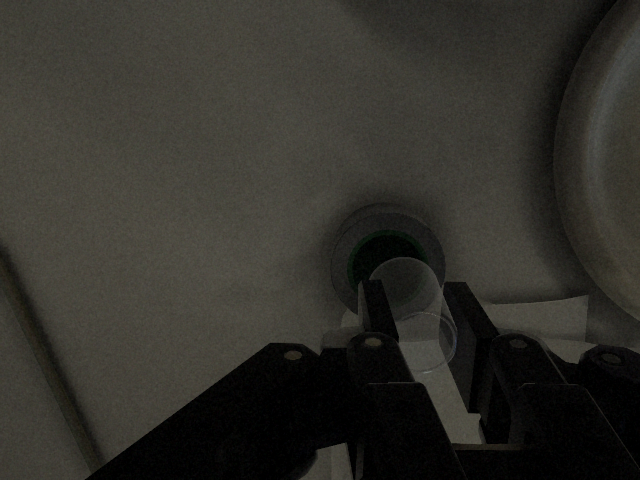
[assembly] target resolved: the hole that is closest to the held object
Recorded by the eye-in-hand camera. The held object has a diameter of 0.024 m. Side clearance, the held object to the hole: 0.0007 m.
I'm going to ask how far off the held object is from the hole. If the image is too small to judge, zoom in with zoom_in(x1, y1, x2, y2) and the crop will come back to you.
zoom_in(320, 190, 490, 360)
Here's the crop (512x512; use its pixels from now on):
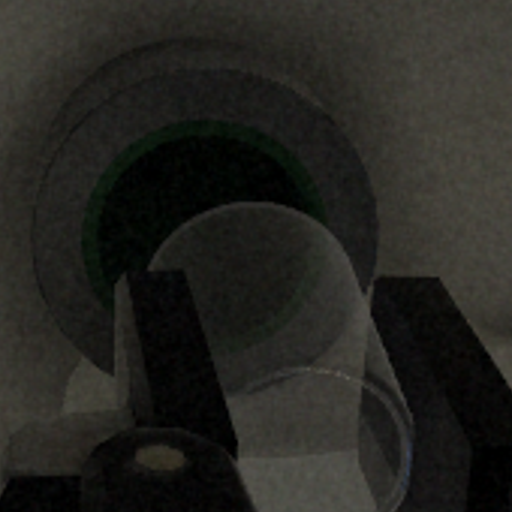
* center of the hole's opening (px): (204, 239)
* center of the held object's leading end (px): (247, 302)
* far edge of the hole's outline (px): (234, 337)
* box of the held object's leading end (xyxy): [139, 201, 355, 399]
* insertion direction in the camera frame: [0.04, -0.22, 0.98]
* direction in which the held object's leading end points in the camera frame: [-0.02, -0.34, 0.94]
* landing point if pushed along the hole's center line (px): (235, 265)
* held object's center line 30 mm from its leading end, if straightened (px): (280, 400)
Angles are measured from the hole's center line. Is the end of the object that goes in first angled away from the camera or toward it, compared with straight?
toward
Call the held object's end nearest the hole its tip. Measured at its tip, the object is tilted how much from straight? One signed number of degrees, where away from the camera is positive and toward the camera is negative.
-8.0°
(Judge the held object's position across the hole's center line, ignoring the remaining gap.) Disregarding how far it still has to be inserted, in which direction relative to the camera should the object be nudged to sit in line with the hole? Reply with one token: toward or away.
toward
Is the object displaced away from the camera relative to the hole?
Yes
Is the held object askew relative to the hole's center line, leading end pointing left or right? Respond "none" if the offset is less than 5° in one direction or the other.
none
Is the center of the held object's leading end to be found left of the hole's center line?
no
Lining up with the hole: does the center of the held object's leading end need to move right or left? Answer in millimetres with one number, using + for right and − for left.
-2.6
